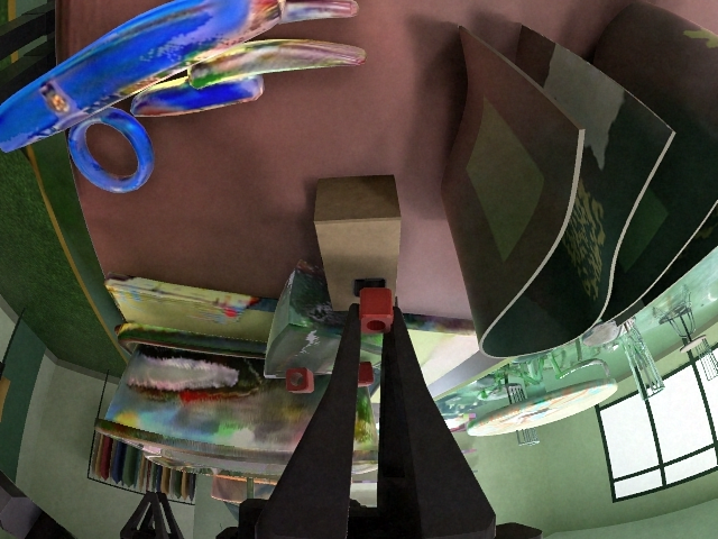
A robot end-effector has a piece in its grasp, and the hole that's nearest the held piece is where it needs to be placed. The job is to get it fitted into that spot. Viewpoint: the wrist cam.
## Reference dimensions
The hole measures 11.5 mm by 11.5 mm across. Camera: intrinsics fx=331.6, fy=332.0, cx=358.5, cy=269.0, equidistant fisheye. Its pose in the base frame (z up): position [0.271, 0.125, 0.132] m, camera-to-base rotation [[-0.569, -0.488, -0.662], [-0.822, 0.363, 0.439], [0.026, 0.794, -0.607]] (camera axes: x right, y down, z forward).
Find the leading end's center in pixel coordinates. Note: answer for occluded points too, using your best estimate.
[375, 296]

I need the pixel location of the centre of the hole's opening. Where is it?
[369, 288]

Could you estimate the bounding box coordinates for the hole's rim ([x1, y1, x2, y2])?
[352, 278, 385, 297]

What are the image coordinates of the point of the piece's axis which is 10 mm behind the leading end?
[375, 320]

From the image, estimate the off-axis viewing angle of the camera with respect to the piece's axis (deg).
52.4

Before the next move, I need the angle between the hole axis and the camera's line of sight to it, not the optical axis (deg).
55.9

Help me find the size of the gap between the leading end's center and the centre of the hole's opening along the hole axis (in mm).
4.8

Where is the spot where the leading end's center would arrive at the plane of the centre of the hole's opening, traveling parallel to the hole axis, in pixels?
[374, 285]

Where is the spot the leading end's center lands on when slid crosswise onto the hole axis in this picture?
[370, 299]

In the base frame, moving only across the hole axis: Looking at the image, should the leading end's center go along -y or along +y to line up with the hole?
+y

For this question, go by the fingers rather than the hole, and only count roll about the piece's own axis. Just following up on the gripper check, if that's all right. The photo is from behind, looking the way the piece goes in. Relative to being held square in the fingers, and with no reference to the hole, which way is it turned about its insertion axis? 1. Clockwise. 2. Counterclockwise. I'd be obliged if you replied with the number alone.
2

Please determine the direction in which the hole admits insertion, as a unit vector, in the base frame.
[0.00, 0.00, -1.00]

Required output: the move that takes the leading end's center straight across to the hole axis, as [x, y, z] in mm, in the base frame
[-0.4, 2.5, 0.0]

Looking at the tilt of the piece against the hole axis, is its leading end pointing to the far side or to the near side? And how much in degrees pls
5.0 degrees to the far side

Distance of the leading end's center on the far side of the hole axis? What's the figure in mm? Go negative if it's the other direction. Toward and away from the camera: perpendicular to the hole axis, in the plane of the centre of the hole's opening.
-1.7

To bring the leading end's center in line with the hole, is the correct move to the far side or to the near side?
far side
